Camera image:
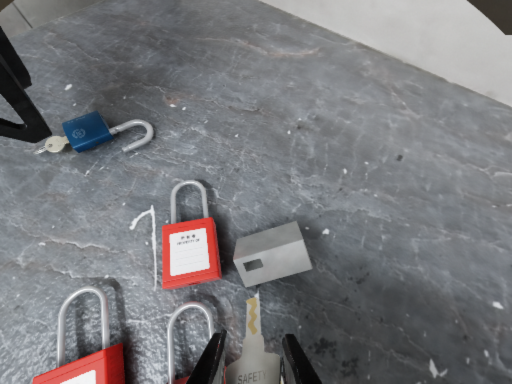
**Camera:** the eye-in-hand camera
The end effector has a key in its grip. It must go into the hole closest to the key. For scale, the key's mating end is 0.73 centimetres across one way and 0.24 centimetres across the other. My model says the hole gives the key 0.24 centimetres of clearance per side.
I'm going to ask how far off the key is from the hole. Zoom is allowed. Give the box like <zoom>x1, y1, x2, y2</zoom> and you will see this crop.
<zoom>190, 230, 340, 380</zoom>
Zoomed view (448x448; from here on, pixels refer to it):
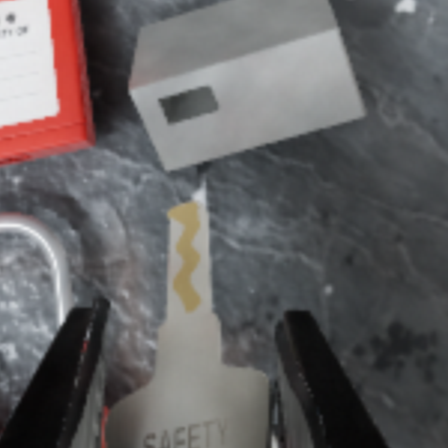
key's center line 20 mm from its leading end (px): [187, 307]
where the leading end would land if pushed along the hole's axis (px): [190, 132]

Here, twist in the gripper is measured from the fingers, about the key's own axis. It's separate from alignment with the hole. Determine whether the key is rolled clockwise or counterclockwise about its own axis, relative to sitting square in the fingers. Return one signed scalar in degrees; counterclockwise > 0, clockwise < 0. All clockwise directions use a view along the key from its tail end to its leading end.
18
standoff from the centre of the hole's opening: 20.3 mm
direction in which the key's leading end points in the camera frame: [-0.01, -0.32, 0.95]
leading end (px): [187, 206]
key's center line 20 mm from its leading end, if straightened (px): [184, 306]

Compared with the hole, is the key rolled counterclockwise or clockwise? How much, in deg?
2° clockwise

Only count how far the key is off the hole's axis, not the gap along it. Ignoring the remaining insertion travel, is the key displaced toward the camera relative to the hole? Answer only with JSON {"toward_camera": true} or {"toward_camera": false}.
{"toward_camera": false}

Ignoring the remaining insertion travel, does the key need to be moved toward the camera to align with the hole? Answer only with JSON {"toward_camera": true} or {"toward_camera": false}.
{"toward_camera": true}
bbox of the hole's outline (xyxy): [157, 84, 220, 125]
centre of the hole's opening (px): [189, 104]
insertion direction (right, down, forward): [0.01, -0.31, 0.95]
